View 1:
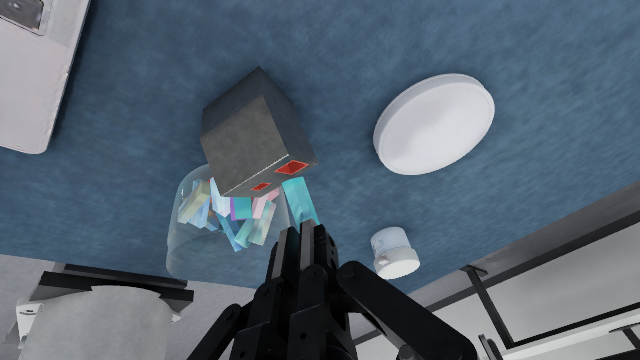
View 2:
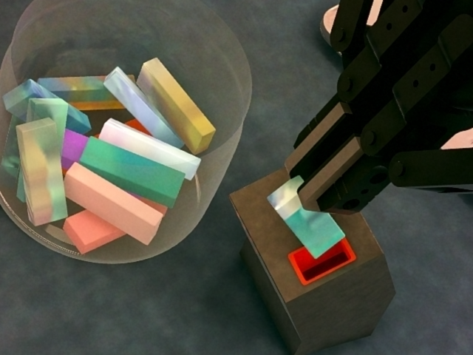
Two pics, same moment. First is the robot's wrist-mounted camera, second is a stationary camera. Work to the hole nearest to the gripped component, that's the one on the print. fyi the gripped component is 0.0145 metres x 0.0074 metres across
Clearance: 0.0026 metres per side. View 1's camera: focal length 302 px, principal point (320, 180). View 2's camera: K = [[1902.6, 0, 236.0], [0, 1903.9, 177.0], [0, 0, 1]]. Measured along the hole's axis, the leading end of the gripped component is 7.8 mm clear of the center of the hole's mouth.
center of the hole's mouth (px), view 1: (292, 167)
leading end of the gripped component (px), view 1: (292, 179)
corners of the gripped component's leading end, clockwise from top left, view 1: (281, 182), (290, 178), (303, 176), (293, 179)
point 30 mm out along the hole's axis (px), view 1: (311, 211)
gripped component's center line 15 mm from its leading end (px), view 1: (300, 202)
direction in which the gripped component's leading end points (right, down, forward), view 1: [-0.34, -0.94, 0.05]
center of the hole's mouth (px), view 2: (321, 256)
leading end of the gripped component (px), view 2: (325, 241)
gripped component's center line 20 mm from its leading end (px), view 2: (307, 218)
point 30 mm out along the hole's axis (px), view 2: (309, 225)
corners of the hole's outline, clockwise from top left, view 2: (292, 255), (337, 232), (351, 258), (306, 281)
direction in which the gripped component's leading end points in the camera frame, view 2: [0.37, 0.46, 0.81]
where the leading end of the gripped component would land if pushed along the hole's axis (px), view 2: (328, 249)
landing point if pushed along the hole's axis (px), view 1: (287, 168)

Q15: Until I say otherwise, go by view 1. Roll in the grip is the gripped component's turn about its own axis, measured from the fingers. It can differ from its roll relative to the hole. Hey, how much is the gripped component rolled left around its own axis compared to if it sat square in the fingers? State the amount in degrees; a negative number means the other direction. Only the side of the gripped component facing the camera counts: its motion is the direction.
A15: 13.5

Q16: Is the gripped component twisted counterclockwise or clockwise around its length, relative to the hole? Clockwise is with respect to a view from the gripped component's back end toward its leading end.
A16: counterclockwise

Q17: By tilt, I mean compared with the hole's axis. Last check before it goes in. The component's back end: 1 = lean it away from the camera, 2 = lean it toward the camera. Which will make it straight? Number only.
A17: 2

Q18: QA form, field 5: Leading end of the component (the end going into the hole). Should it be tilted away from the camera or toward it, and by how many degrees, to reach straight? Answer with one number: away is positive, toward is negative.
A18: 11.2°

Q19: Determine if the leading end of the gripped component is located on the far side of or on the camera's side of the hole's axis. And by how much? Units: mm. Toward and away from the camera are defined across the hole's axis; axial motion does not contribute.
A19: camera's side, 2.8 mm

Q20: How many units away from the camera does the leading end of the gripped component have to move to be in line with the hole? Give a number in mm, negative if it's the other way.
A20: 2.8

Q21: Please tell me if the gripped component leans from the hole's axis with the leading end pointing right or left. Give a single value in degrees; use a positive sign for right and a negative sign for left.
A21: 3.8

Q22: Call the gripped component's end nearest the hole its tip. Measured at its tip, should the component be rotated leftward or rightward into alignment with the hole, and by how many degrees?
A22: Leftward, 3.8°

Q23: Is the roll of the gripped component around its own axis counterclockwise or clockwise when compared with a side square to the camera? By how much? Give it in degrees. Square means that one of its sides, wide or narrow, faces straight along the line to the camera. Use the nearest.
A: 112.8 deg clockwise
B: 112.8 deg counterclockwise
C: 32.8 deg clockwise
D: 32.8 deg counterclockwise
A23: D

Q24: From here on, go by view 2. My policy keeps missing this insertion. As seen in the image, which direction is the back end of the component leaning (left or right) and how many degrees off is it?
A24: Left, 9.6 degrees

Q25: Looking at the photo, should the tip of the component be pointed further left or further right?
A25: It should be pointed further left.
